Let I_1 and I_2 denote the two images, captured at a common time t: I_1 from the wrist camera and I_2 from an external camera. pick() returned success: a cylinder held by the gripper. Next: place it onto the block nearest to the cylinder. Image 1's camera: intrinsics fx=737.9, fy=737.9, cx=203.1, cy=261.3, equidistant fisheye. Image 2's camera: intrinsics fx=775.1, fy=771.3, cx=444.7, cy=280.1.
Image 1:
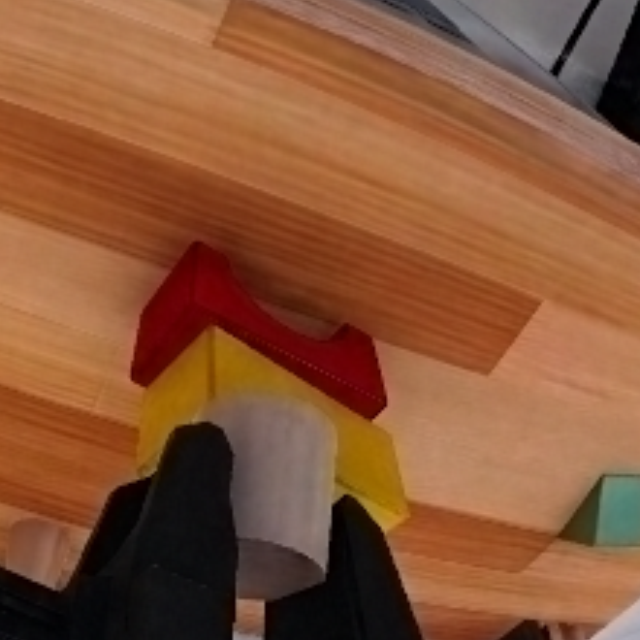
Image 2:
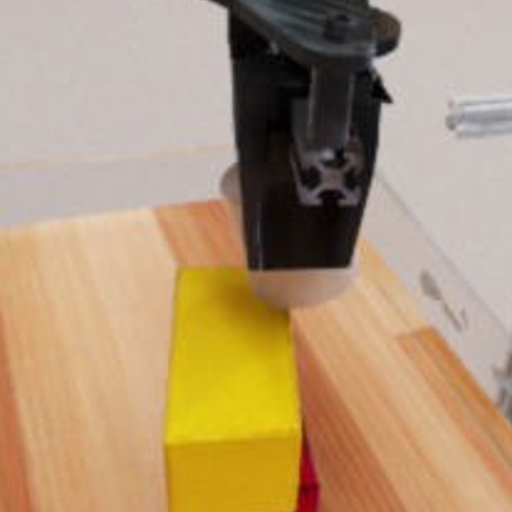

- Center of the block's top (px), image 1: x=278, y=502
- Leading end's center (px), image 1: x=264, y=433
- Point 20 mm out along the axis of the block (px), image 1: x=282, y=574
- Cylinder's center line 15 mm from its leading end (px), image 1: x=255, y=499
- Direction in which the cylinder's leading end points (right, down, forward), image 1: [0.17, -0.68, 0.72]
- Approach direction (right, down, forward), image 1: [0.03, -0.53, 0.85]
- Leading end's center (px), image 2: x=305, y=272
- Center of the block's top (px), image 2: x=232, y=338
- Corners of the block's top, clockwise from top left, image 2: x=175, y=263, x=285, y=263, x=303, y=430, x=161, y=439
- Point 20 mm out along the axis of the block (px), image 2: x=232, y=270
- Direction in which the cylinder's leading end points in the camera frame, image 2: [0.07, 0.77, 0.64]
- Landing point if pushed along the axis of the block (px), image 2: x=304, y=285
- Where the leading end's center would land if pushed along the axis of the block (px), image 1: x=263, y=418
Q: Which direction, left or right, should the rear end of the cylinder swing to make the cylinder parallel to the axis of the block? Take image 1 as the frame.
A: Right
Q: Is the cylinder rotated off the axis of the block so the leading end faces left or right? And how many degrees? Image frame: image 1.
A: 8.8° right
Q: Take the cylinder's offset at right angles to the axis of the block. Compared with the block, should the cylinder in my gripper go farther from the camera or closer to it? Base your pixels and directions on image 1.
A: It should go farther from the camera.
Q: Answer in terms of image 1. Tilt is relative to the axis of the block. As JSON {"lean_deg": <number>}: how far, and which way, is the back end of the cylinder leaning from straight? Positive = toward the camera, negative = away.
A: {"lean_deg": -10.3}
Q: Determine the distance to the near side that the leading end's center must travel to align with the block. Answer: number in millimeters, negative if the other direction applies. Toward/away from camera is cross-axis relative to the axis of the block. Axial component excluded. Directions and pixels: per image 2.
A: +21.3
